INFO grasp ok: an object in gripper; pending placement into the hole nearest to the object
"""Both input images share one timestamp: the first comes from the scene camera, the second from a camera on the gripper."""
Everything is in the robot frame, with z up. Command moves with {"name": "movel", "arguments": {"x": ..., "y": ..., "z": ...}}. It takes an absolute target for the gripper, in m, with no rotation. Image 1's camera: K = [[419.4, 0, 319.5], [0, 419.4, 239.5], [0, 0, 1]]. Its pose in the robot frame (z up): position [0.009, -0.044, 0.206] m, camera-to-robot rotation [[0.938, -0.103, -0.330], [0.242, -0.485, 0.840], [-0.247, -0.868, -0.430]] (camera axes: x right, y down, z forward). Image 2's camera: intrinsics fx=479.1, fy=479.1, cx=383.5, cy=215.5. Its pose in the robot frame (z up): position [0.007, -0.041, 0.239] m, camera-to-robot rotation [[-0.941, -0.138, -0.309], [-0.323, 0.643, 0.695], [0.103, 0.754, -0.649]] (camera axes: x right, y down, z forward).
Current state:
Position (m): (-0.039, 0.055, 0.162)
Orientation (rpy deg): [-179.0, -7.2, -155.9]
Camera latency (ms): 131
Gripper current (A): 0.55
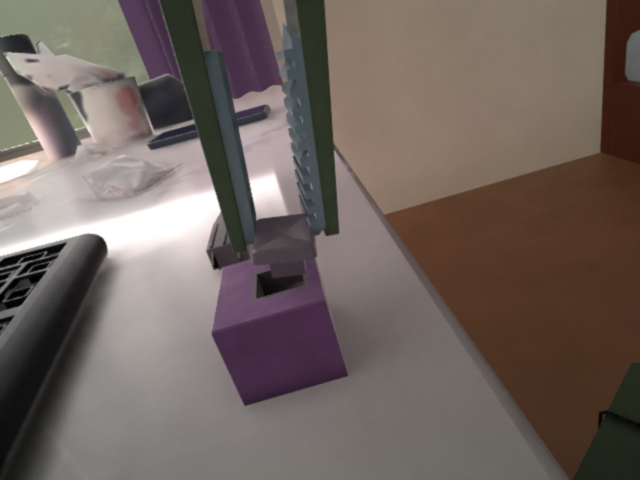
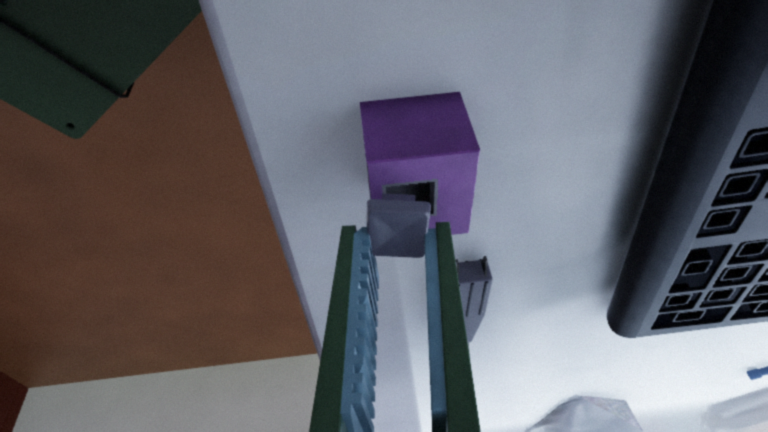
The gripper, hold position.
{"name": "movel", "arguments": {"x": -0.039, "y": 0.055, "z": 0.162}}
